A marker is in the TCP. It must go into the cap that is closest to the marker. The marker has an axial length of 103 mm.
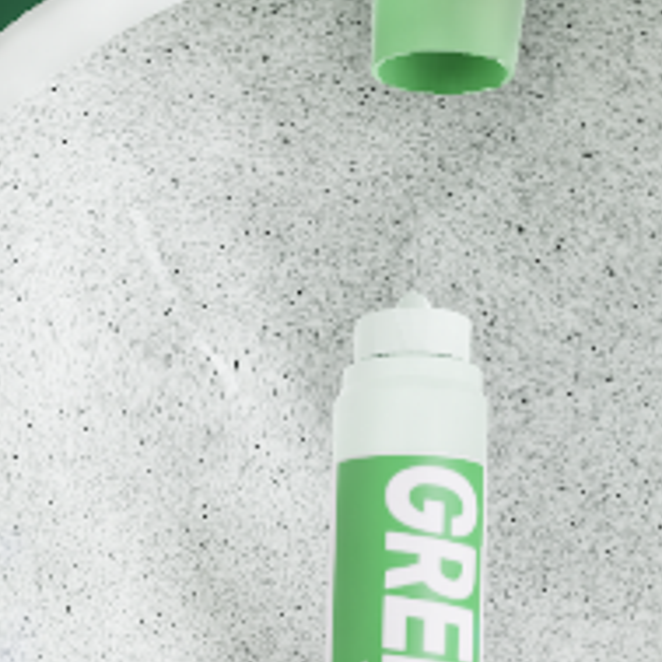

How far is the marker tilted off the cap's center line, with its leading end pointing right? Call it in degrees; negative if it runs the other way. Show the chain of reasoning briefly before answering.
Leading end at (413, 292)
30 mm back along its center line: (405, 545)
If it were straight, that would be at (389, 546)
The difference has a component of 15.8 px right
At about 8.56 px/mm, that's 15.8 / 8.56 = 1.8 mm
Its tail end leans asin(1.8 / 30) = 3° that way, so its leading end points left
Final answer: -3

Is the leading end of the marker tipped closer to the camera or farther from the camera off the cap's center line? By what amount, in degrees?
7° farther

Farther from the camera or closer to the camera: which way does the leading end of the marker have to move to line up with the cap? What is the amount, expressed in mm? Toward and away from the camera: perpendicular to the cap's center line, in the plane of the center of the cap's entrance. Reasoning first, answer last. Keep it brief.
Leading end at (413, 292), cap at (441, 73)
Gap along the axis ≈ 22.7 mm
Pushed straight in, it lands at (431, 96)
Its miss has a component of 23.6 px farther from the camera
Scale that way ≈ 2.78 px/mm
Offset = 23.6 / 2.78 = 8.5 mm
Final answer: 8.5 mm closer
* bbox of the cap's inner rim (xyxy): [377, 51, 508, 93]
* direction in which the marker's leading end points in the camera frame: [0.04, -1.00, 0.05]
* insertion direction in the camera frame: [0.08, -0.99, -0.08]
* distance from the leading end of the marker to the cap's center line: 8.5 mm
